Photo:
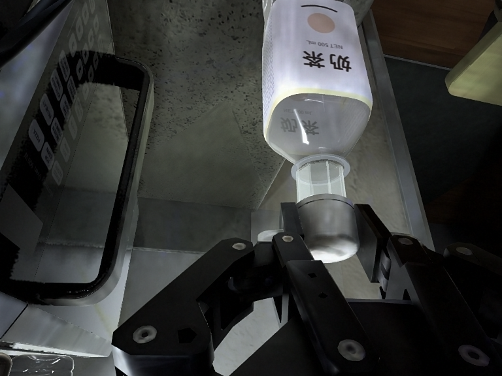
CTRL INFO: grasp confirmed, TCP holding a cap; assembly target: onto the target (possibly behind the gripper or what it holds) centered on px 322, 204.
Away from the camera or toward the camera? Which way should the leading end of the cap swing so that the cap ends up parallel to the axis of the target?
toward
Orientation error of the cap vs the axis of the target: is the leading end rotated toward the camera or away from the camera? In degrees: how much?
away, 7°
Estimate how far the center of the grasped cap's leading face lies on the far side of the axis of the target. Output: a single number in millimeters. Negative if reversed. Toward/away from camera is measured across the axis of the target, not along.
-2.5
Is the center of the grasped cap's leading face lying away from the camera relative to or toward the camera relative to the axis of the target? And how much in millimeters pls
toward, 2.5 mm
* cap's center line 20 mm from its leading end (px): (326, 246)
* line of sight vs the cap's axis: 59°
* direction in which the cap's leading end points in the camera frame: [0.04, -0.82, 0.58]
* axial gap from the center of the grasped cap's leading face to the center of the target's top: 4.4 mm
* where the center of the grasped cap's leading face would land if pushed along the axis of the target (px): (322, 202)
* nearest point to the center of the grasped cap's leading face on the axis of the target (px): (323, 212)
